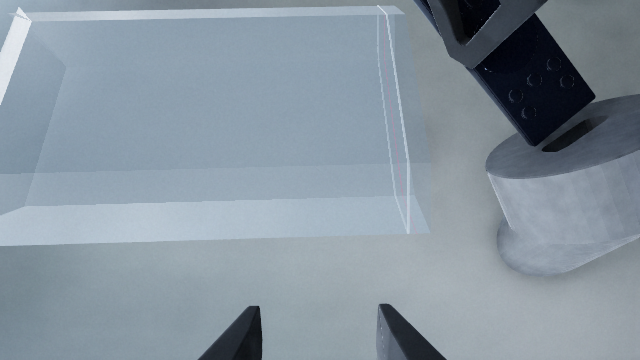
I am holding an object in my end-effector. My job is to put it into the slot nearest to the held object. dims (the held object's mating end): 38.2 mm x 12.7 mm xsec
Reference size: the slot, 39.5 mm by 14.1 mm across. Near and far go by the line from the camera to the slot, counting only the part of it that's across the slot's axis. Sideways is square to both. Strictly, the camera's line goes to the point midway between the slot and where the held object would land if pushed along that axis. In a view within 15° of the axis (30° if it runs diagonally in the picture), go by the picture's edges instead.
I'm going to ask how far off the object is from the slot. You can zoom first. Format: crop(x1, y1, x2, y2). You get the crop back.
crop(410, 0, 640, 230)
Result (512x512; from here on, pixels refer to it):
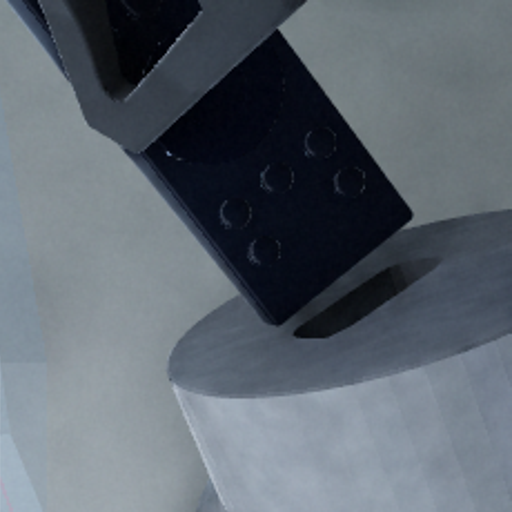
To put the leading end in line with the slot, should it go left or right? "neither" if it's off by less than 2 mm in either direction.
Right
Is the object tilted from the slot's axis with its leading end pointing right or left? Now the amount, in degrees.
Right, 14°
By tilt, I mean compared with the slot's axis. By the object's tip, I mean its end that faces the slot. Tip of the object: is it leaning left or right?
Right.
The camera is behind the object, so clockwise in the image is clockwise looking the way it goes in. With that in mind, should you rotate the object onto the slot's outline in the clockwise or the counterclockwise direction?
Rotate it in the counterclockwise direction.
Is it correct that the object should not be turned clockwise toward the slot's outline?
Yes
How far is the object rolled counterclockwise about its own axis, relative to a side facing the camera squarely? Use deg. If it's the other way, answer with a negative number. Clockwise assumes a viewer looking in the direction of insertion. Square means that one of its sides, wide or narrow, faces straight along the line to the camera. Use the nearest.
23
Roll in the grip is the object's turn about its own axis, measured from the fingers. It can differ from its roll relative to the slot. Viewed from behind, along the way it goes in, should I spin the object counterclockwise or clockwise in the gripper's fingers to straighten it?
counterclockwise
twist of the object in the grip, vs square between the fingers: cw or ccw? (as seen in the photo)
cw
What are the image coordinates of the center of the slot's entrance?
(366, 297)
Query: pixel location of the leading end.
(336, 272)
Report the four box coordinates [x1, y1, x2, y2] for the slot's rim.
[293, 256, 442, 338]
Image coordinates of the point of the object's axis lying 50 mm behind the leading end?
(203, 99)
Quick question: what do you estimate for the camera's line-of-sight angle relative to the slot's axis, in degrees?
71°
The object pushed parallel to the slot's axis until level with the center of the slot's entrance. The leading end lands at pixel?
(347, 304)
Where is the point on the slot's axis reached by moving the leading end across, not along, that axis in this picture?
(355, 265)
